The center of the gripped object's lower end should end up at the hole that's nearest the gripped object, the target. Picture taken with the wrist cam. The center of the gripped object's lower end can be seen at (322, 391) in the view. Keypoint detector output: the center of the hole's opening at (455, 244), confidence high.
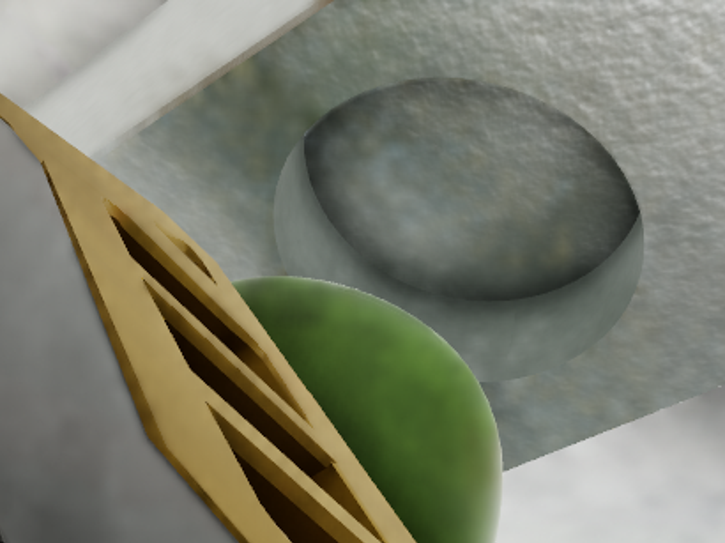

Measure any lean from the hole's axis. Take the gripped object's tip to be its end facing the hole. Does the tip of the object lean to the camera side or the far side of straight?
It leans to the camera side, by 7°.

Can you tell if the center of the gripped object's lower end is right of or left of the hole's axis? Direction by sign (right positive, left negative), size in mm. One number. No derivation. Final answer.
-6.9

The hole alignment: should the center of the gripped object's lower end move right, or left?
Right

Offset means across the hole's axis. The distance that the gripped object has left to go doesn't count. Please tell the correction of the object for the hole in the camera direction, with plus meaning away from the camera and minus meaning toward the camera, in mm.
+0.8 mm

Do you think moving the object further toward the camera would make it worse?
Yes
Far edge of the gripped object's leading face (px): (301, 487)
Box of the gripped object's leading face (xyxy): [154, 263, 495, 498]
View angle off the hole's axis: 38°
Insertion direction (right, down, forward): [0.16, -0.70, 0.70]
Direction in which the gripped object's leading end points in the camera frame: [0.20, -0.77, 0.61]
